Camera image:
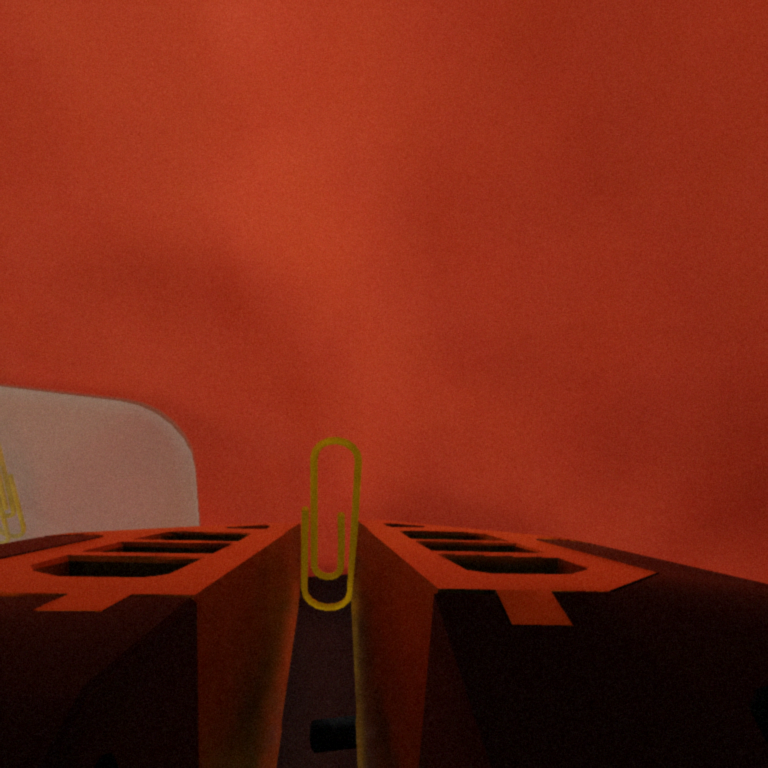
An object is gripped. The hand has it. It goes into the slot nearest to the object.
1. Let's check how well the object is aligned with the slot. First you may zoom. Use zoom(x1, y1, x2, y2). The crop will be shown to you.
zoom(130, 408, 490, 768)
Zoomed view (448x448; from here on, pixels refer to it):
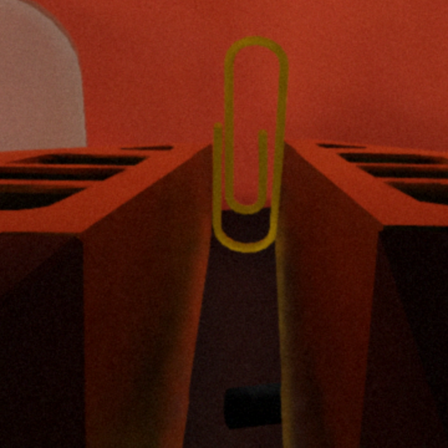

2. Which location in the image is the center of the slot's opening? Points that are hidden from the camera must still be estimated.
(268, 403)

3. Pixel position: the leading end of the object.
(244, 251)

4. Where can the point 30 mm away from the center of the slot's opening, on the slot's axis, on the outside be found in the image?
(277, 275)

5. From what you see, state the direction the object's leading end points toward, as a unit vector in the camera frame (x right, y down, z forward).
[-0.06, 0.90, 0.44]

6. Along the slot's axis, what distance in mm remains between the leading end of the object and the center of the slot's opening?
34.4 mm

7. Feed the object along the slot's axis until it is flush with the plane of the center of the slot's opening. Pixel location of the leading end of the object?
(238, 401)

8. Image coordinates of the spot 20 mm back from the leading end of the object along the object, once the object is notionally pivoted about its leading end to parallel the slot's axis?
(249, 138)

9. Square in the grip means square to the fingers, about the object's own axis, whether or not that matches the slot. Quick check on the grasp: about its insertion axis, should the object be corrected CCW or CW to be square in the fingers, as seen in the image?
CCW

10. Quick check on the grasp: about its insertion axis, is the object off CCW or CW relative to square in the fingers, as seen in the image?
CW

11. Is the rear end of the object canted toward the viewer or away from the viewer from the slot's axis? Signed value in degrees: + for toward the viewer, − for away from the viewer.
-1

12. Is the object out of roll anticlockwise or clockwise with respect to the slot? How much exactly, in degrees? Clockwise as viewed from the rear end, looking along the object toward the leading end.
clockwise, 11°

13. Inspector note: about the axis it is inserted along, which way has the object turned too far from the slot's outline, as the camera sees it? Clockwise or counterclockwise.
clockwise

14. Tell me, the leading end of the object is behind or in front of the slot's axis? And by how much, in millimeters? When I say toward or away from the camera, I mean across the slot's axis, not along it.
behind, 0.3 mm

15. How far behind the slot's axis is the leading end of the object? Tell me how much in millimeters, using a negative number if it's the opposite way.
0.3

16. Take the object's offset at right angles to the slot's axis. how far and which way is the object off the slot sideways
4.8 mm left

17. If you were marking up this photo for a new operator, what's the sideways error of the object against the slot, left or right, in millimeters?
Left, 4.8 mm
